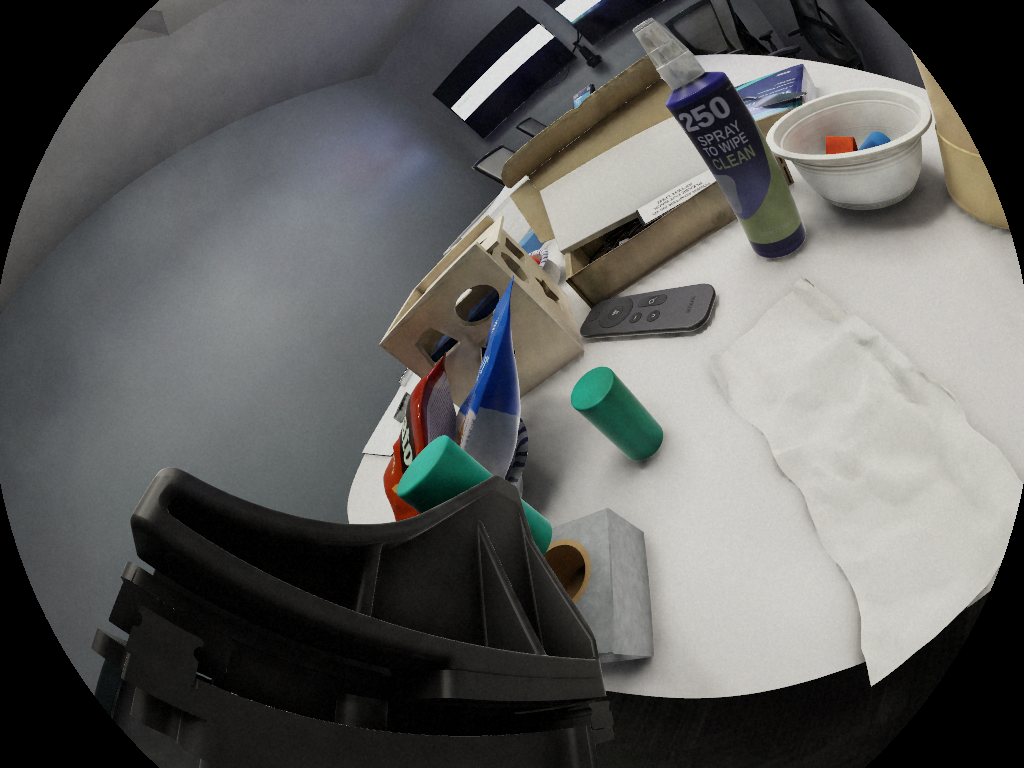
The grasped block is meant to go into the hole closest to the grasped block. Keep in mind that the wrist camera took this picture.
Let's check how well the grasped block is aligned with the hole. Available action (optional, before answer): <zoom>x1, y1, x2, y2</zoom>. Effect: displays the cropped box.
<zoom>300, 330, 630, 660</zoom>
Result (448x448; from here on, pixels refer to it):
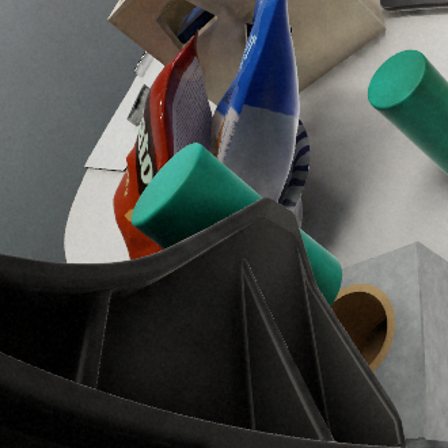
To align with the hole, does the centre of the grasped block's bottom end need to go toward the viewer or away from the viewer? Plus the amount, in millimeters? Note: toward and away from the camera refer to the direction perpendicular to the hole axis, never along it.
away, 1 mm
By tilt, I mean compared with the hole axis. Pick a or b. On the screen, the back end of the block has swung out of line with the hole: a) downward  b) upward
b
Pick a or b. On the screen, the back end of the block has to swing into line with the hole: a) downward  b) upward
a
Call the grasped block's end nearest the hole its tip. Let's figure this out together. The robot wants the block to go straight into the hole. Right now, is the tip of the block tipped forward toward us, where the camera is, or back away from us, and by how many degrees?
Forward toward us, 7 degrees.
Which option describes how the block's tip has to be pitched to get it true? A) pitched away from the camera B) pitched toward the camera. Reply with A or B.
A
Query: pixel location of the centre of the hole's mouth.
x=348, y=333
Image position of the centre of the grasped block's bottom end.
x=307, y=293
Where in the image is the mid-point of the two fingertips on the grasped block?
x=237, y=230
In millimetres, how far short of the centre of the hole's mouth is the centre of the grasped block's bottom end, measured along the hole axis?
27 mm
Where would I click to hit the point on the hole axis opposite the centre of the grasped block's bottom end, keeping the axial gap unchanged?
x=296, y=312
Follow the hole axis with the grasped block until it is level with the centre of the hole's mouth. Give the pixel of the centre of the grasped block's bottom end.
x=358, y=316
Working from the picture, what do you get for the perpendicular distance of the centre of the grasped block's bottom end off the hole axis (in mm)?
7 mm
